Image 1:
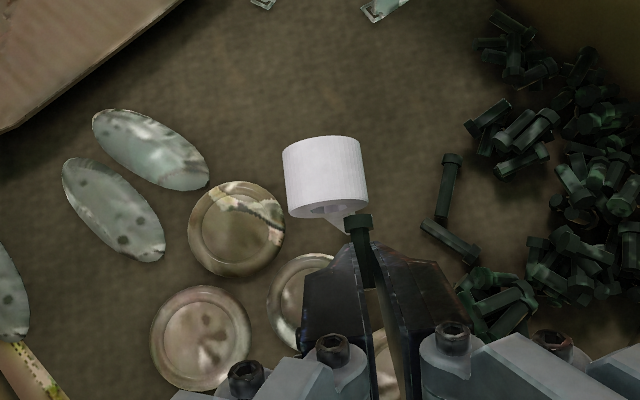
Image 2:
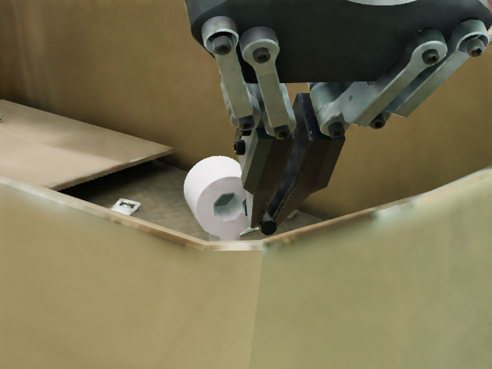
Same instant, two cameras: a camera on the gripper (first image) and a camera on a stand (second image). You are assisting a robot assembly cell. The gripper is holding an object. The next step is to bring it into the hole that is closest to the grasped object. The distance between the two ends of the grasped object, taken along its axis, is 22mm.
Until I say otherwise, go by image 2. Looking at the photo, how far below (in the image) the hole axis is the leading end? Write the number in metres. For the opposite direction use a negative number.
-0.0017
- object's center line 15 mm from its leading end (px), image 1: (363, 266)
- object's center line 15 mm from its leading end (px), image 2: (264, 220)
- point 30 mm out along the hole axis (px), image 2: (250, 242)
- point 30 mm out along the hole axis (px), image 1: (342, 307)

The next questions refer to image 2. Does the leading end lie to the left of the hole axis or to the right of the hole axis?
right

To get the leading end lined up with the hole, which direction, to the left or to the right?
left
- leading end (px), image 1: (357, 217)
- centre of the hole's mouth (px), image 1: (328, 209)
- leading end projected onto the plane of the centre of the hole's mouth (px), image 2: (250, 200)
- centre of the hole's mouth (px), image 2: (228, 207)
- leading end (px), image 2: (253, 204)
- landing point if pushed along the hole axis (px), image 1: (355, 203)

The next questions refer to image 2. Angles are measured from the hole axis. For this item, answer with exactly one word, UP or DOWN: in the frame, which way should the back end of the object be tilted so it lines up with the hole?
DOWN
